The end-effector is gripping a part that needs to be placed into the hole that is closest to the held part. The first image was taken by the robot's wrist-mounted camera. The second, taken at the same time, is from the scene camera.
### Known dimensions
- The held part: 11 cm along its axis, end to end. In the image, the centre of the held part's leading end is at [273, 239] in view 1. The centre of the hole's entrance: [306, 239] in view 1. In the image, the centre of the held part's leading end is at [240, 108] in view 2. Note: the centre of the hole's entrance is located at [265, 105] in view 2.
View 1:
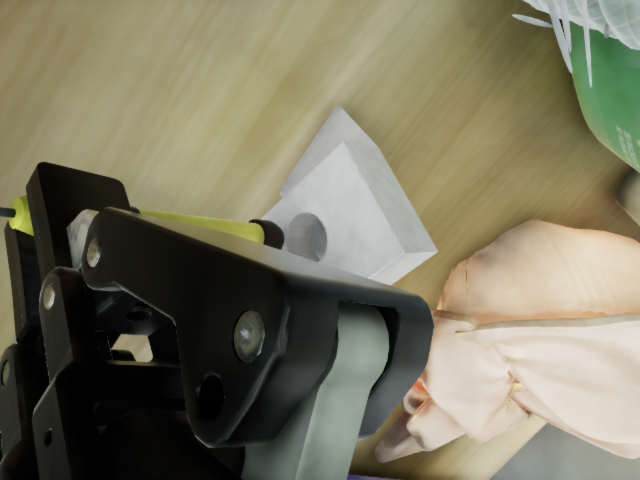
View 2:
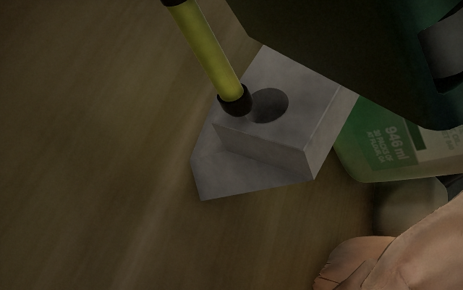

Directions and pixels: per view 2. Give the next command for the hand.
Swing the part's tail end 7 degrees closer to the camera, pivoting on its leading end. Move the part 10 mm right. Then push it straight in.

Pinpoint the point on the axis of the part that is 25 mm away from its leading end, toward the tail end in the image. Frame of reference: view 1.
[218, 230]

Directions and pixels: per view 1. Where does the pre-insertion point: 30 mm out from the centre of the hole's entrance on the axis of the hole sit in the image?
[240, 240]

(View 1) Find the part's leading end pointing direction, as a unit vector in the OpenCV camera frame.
[0.60, 0.10, 0.79]

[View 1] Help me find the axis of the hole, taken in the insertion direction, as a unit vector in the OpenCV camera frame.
[0.64, -0.01, 0.77]

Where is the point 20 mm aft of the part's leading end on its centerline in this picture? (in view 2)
[223, 68]

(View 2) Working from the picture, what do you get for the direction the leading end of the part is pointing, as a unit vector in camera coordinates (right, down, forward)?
[0.32, 0.66, 0.69]

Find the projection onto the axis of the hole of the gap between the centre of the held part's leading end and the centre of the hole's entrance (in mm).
6

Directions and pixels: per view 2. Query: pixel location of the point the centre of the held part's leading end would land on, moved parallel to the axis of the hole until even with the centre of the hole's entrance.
[244, 117]

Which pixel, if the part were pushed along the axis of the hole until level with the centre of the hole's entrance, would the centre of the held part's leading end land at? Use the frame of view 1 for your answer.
[284, 239]

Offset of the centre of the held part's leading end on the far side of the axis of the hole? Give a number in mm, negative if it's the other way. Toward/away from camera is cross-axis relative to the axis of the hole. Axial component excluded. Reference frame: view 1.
10

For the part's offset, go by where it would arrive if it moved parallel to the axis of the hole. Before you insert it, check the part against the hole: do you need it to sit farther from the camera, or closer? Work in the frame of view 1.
Closer
